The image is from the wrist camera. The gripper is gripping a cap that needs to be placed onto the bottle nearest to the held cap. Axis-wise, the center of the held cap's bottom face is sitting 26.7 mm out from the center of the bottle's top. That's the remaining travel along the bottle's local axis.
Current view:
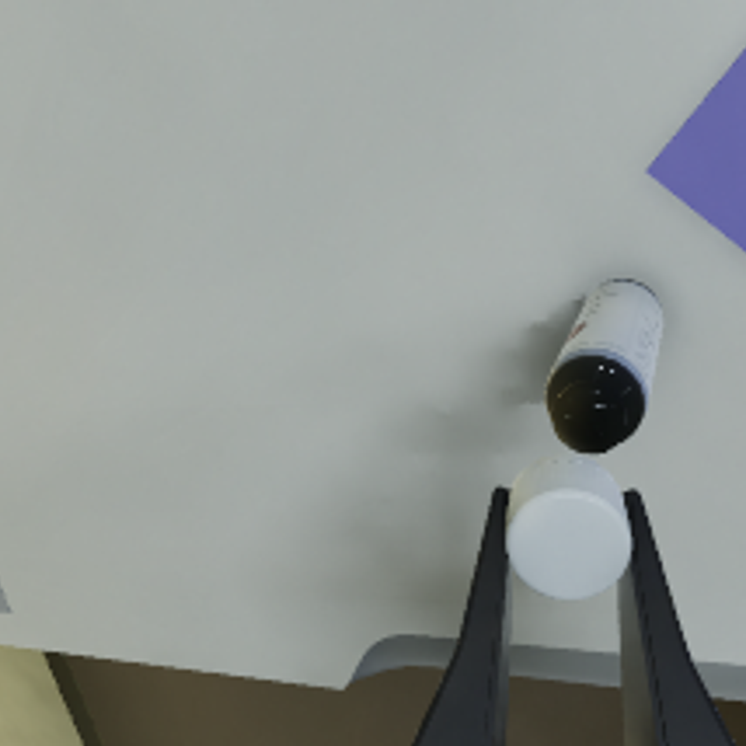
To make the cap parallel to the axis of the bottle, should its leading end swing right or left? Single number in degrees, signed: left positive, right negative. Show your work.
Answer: Leading end at (564, 504)
10 mm back along its center line: (567, 536)
If it were straight, that would be at (553, 539)
The difference has a component of 12.0 px right
At about 5.93 px/mm, that's 12.0 / 5.93 = 2.0 mm
Its tail end leans asin(2.0 / 10) = 12° that way, so its leading end points left
Final answer: -12

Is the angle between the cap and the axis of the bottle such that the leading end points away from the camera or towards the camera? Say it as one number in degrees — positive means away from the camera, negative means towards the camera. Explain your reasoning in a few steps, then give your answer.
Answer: Leading end at (564, 504)
10 mm back along its center line: (567, 536)
If it were straight, that would be at (553, 539)
The difference has a component of 6.9 px towards the camera
At about 4.63 px/mm, that's 6.9 / 4.63 = 1.5 mm
Its tail end leans asin(1.5 / 10) = 9° that way, so its leading end points away from the camera
Final answer: +9

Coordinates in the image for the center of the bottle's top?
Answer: (587, 422)

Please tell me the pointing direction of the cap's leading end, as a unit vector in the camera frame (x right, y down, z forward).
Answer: [0.08, -0.23, 0.97]

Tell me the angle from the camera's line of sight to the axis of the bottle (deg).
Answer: 31°

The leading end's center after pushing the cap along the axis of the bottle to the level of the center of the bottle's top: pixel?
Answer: (588, 432)
